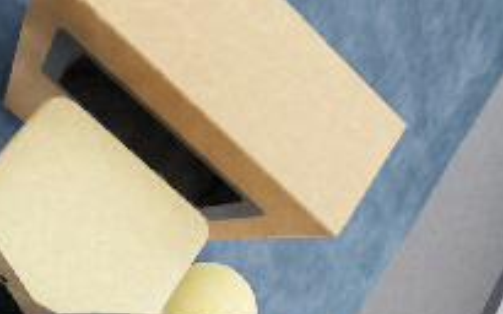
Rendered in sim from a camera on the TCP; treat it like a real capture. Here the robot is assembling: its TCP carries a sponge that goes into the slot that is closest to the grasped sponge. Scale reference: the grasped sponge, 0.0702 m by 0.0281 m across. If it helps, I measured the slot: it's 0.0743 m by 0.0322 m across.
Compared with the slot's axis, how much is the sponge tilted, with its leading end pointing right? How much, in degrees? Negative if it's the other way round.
-1

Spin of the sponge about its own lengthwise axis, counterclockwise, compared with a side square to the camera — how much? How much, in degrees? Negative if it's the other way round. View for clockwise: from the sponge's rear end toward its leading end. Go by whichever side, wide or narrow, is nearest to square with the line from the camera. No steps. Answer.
-11

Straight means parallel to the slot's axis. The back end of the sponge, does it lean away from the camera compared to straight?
No

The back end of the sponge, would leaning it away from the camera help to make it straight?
Yes

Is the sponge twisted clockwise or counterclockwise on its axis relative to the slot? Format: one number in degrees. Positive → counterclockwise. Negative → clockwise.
-2

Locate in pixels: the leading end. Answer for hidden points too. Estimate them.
[126, 165]

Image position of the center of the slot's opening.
[146, 138]

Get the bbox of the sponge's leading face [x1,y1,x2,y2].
[48, 91, 211, 223]

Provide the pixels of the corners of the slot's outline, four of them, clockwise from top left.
[76, 46], [246, 201], [199, 208], [57, 82]

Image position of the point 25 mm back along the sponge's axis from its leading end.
[84, 221]

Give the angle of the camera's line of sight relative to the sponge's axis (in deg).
69

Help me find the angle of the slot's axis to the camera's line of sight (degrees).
66

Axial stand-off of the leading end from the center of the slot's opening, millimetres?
12 mm

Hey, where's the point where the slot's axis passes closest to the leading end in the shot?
[125, 164]

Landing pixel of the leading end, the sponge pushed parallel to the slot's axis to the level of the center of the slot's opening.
[146, 139]
